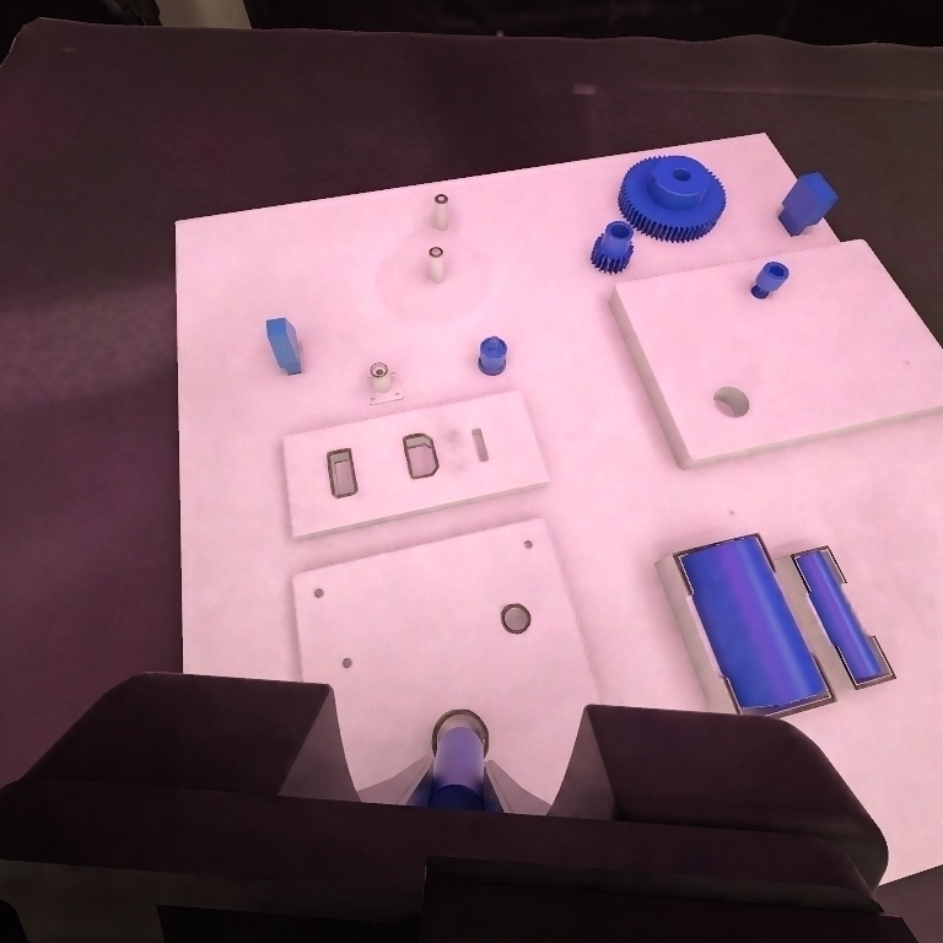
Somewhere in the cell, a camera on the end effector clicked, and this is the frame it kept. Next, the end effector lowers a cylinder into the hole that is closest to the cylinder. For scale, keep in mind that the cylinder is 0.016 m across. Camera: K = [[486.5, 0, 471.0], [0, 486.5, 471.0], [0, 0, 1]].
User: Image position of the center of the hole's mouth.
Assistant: [460, 740]

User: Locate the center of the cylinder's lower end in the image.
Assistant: [460, 751]

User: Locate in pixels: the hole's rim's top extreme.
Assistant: [460, 714]

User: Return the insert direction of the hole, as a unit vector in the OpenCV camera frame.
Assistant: [-0.02, 0.37, 0.93]

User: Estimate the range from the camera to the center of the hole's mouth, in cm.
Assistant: 20.8 cm

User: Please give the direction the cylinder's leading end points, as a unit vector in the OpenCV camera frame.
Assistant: [0.00, 0.21, 0.98]

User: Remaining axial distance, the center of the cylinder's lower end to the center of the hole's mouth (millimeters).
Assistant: Unclear when looking along the axis: roughly 0 to 17 mm. A look from the side would settle it.

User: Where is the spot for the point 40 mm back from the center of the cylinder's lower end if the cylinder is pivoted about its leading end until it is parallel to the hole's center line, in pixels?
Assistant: [459, 774]

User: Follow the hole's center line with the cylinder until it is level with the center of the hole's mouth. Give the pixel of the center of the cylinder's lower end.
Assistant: [460, 745]

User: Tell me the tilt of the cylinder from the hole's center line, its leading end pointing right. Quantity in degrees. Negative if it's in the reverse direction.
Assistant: 1

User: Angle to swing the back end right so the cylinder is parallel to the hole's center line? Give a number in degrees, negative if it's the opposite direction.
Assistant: 1

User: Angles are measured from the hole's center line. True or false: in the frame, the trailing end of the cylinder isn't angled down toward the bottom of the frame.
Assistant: False

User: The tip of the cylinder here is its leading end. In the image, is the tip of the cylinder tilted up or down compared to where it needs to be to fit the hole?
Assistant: up

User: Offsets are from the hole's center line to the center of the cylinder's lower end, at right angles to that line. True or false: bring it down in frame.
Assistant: False

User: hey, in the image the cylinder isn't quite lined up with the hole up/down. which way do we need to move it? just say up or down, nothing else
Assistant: up
